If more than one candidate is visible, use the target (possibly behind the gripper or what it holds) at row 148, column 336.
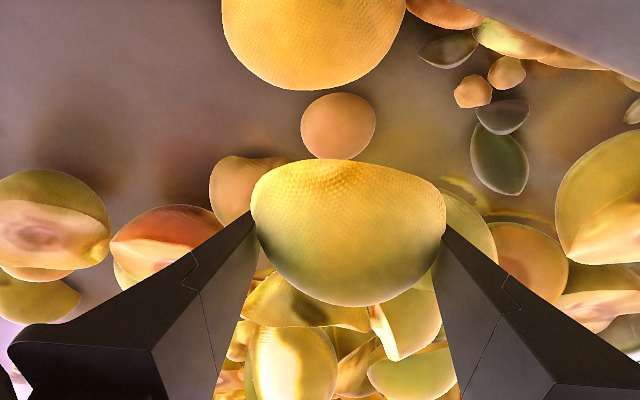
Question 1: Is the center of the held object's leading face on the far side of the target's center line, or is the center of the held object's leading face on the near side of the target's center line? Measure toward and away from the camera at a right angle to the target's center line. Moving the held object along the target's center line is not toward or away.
near side
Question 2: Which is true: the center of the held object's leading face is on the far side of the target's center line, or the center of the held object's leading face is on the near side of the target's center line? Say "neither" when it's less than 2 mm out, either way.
near side
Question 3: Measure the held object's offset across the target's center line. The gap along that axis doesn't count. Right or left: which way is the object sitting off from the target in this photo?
right
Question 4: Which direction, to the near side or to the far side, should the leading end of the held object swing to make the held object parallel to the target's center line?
far side
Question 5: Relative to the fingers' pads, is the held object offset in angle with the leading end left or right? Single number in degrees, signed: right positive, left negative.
0
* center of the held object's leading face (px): (346,210)
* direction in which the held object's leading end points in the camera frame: [0.07, -0.83, 0.55]
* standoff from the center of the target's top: 34.7 mm
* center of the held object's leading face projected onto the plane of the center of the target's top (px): (347,137)
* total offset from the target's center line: 7.5 mm
